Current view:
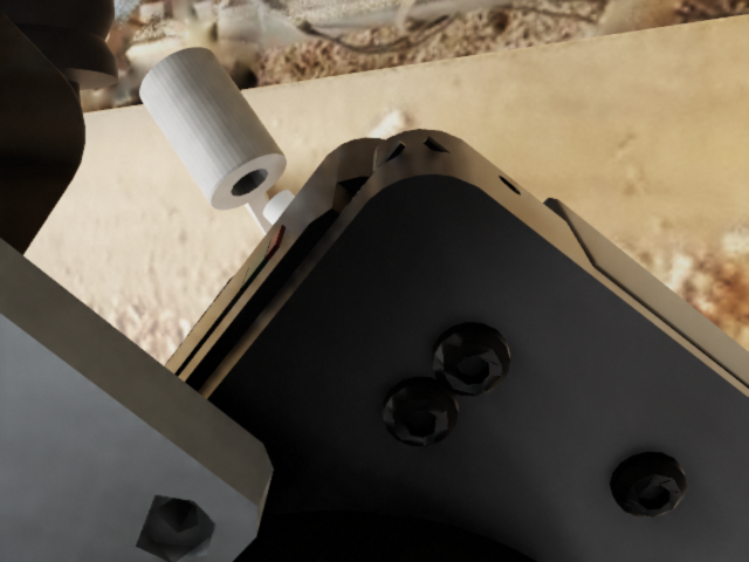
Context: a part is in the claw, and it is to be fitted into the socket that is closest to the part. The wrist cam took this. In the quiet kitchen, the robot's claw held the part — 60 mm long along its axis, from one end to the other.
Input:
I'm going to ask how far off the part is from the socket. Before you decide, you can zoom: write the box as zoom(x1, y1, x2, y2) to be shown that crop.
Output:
zoom(220, 140, 340, 260)
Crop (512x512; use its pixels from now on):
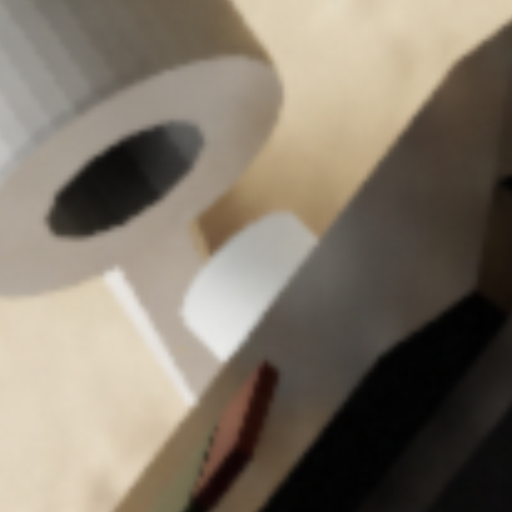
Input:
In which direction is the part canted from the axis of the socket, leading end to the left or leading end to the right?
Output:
left
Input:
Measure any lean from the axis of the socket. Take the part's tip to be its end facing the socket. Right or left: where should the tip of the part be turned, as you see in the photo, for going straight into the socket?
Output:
right
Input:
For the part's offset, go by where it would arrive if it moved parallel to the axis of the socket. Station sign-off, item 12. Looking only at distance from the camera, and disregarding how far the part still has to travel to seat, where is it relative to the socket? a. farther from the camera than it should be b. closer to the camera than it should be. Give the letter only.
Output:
a
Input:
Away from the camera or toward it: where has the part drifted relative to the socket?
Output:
Away from it
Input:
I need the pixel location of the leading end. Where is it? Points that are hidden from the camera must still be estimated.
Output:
(240, 269)
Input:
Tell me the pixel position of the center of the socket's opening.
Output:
(125, 180)
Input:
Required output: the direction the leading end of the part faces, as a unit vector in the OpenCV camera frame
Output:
[-0.69, -0.69, 0.21]
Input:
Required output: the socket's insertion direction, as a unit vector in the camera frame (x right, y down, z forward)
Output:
[-0.56, -0.80, 0.21]
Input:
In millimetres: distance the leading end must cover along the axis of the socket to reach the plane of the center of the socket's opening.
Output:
5.7 mm
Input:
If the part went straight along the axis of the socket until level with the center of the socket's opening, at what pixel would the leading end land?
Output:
(182, 183)
